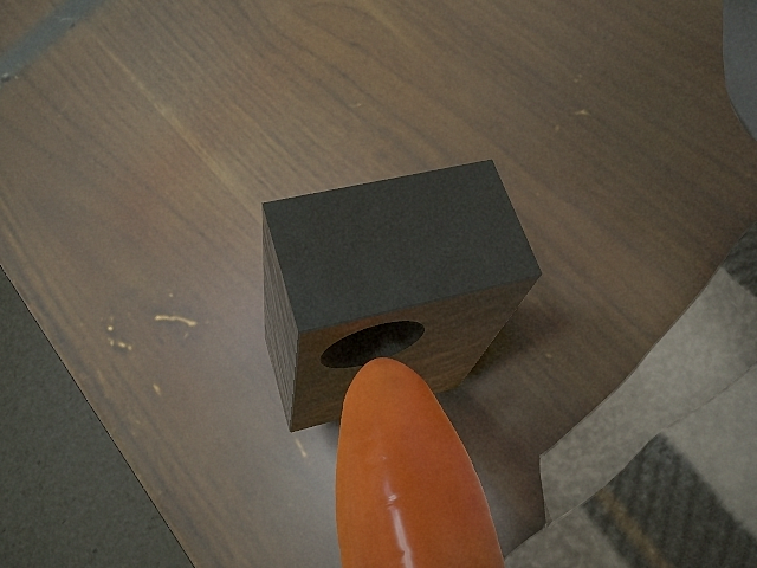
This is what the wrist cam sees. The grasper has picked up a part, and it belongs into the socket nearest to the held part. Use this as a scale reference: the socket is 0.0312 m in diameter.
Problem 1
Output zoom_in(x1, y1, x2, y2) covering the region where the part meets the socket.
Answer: zoom_in(260, 238, 590, 568)
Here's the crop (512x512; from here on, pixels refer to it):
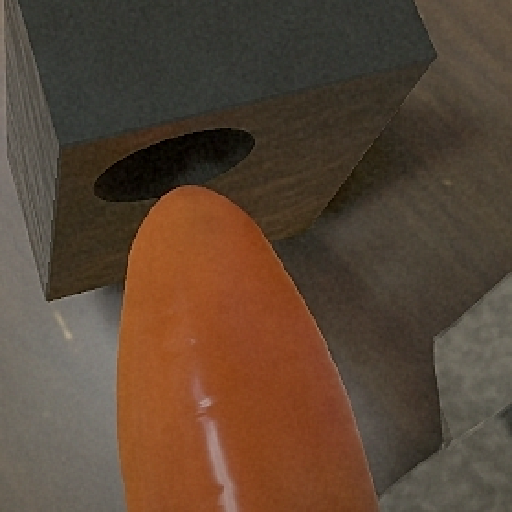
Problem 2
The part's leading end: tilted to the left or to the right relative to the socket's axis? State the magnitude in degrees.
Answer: 5 degrees right
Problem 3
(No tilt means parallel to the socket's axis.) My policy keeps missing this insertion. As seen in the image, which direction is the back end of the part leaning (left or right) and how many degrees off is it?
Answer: Left, 5 degrees
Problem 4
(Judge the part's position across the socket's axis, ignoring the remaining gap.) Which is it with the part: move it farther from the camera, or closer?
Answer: Move it farther from the camera, 4.8 mm.
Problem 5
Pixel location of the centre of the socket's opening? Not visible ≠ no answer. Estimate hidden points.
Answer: (174, 167)
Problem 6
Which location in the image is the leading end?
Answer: (182, 188)
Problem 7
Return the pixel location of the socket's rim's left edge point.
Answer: (91, 194)
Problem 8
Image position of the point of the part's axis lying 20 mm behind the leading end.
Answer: (206, 300)
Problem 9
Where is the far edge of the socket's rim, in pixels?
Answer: (182, 191)
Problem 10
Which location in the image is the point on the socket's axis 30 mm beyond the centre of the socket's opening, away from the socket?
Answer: (226, 327)
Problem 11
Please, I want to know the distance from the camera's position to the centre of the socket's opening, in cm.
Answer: 20.4 cm
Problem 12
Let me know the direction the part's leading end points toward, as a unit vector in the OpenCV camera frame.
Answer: [-0.20, -0.90, 0.39]
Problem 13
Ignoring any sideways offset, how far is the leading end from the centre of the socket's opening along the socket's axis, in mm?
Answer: 5.7 mm
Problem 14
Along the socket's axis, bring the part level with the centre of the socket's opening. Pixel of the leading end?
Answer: (173, 158)
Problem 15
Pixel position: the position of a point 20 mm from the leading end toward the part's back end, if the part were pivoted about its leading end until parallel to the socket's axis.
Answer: (217, 297)
